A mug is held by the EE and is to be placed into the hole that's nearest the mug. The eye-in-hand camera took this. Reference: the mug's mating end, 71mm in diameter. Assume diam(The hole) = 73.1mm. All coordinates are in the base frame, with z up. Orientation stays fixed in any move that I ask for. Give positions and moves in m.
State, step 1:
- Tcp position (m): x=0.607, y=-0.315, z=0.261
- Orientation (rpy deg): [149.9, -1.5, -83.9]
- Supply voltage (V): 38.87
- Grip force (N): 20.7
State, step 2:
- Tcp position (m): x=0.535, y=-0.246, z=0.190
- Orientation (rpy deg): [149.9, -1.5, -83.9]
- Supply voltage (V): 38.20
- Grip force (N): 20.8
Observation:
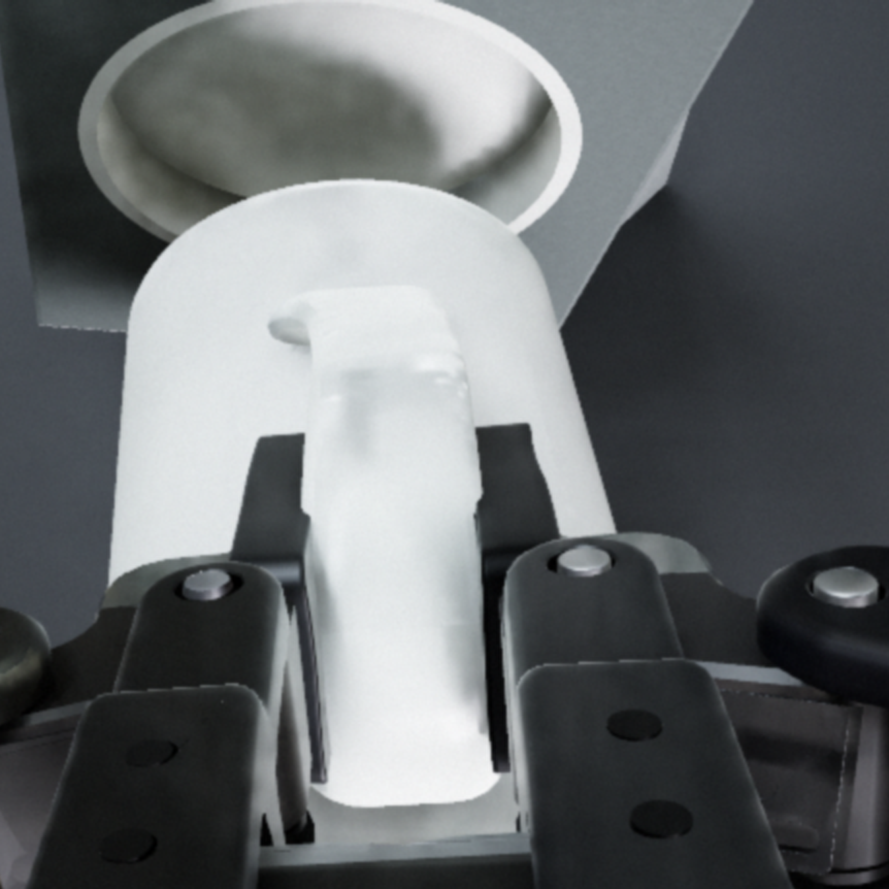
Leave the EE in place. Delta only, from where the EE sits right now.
x=0.000, y=0.000, z=0.000

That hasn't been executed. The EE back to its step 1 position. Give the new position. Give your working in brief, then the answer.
Now at x=0.535, y=-0.246, z=0.190
Move by x=0.072, y=-0.069, z=0.071
x: 0.535 + 0.072 = 0.607
y: -0.246 - 0.069 = -0.315
z: 0.190 + 0.071 = 0.261
Final answer: x=0.607, y=-0.315, z=0.261

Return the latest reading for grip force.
20.8 N
